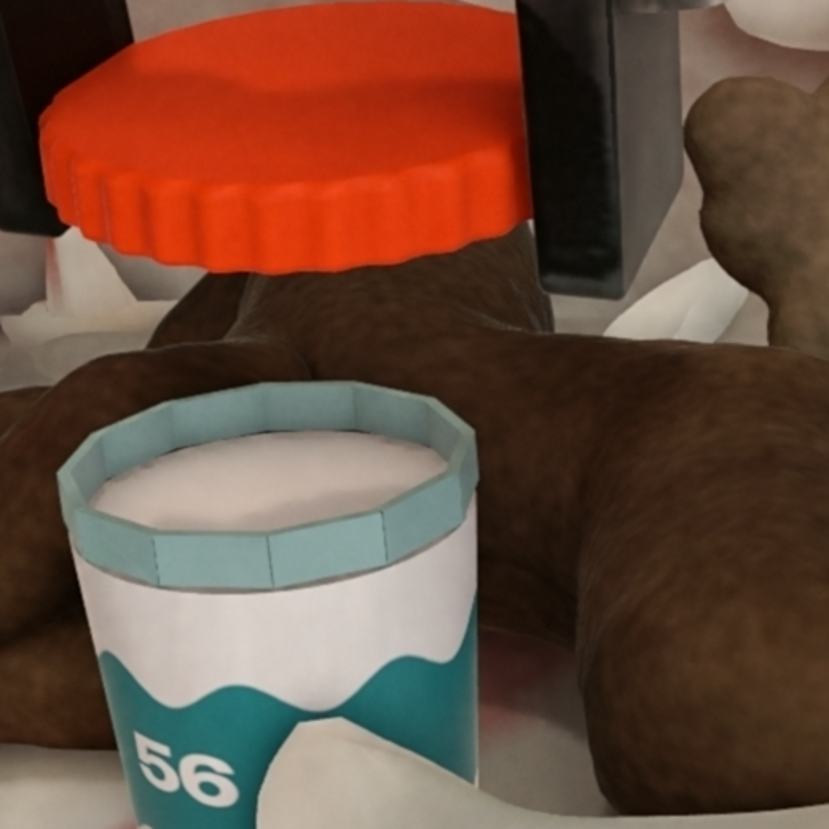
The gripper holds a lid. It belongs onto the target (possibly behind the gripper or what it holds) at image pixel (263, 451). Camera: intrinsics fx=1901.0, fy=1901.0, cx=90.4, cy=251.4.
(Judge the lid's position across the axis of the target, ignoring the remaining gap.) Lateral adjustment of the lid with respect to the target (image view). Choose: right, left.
Left

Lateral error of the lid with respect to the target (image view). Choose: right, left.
Right

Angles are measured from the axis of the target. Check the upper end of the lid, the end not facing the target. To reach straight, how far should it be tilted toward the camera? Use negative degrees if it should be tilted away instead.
-9°

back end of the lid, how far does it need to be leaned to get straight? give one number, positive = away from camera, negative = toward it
+9°

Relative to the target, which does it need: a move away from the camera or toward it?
away
